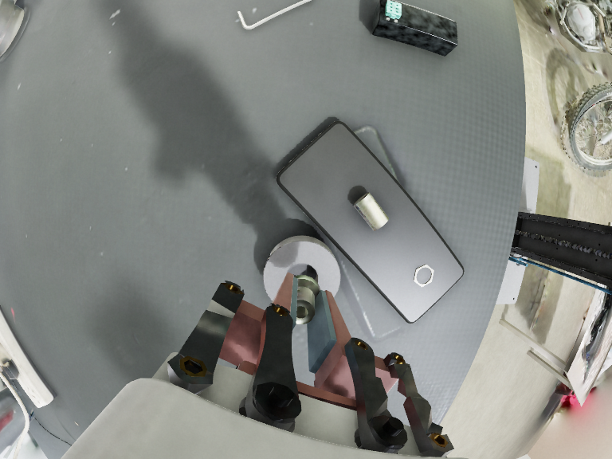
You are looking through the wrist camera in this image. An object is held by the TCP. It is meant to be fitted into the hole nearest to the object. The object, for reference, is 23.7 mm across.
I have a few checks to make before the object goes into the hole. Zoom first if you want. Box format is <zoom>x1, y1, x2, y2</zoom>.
<zoom>270, 240, 370, 340</zoom>
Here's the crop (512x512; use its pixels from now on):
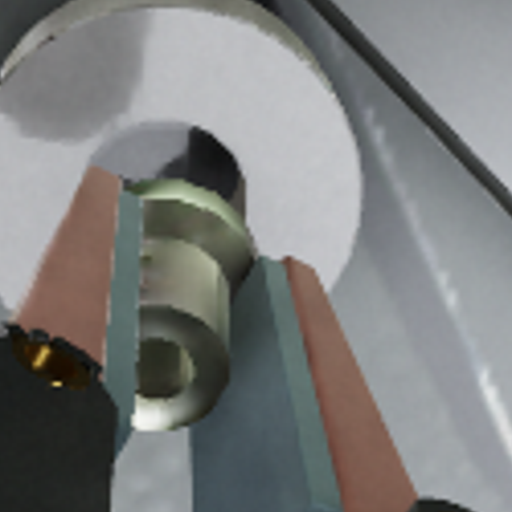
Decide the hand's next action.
Tilt the object's rear end 3° right and 3° toward the camera, pivoting on its leading end. Move the object 1.5 mm away from the camera. Then slide it straight in.
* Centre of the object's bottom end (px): (164,267)
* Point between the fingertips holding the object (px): (165,299)
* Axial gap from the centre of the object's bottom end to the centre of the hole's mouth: 31.2 mm
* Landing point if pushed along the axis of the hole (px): (162,190)
